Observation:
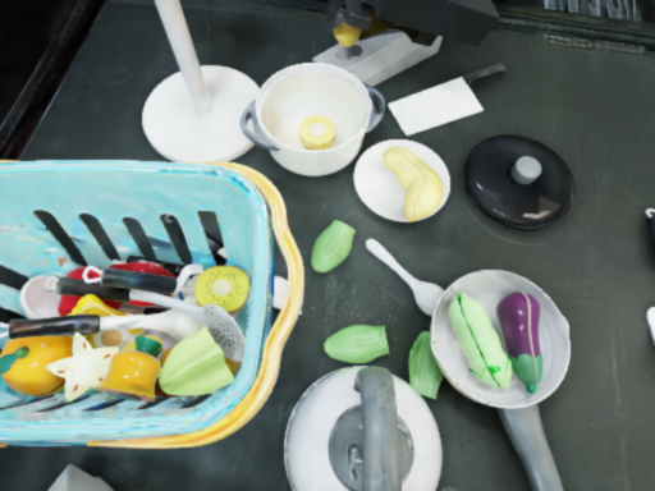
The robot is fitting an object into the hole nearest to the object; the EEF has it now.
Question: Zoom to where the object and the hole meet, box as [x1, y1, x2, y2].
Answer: [280, 0, 410, 130]
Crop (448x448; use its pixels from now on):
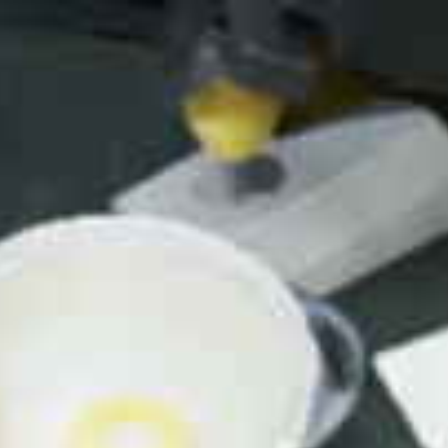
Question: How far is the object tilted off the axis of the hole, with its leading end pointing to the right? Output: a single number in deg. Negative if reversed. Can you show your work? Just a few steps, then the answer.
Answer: Leading end at (231, 160)
20 mm back along its center line: (233, 97)
If it were straight, that would be at (220, 101)
The difference has a component of 13.0 px to the right
At about 3.22 px/mm, that's 13.0 / 3.22 = 4.0 mm
Its rear end leans asin(4.0 / 20) = 12° that way, so its leading end points to the left
Answer: -12
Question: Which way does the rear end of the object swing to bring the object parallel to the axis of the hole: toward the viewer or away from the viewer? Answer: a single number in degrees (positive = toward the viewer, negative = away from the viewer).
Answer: 4
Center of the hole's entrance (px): (240, 181)
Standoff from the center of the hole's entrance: 9.7 mm
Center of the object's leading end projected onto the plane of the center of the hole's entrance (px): (236, 188)
